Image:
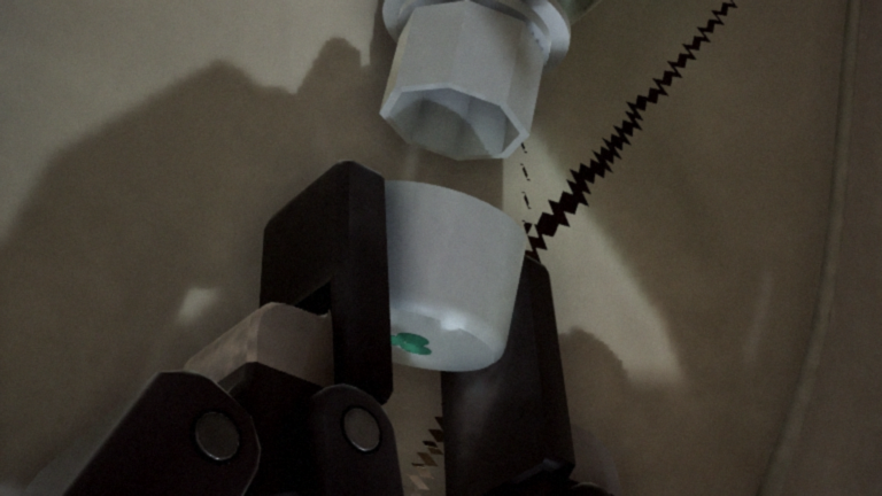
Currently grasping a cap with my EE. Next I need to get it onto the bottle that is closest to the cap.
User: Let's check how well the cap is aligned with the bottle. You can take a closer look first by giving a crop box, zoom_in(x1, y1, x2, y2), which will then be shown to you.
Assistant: zoom_in(260, 50, 630, 420)
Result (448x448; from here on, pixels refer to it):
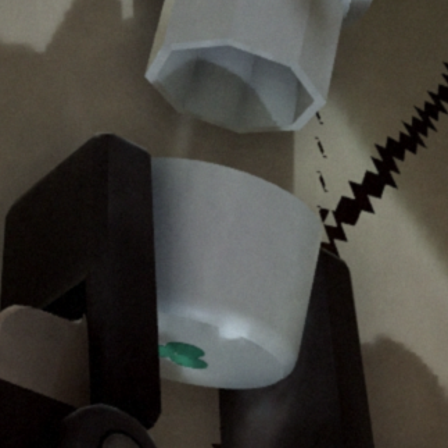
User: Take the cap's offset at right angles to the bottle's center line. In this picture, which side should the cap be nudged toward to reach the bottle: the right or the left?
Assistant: It should be nudged toward the left.
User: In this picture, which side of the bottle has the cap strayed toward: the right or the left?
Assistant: It has strayed toward the right.
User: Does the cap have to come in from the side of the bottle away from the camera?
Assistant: Yes
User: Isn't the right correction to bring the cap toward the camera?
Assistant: Yes
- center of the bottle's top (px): [233, 89]
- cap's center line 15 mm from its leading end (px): [182, 320]
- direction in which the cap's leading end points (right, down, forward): [0.21, -0.90, 0.38]
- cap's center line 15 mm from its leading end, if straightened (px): [183, 321]
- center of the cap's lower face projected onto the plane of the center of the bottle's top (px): [235, 99]
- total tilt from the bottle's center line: 0.5°
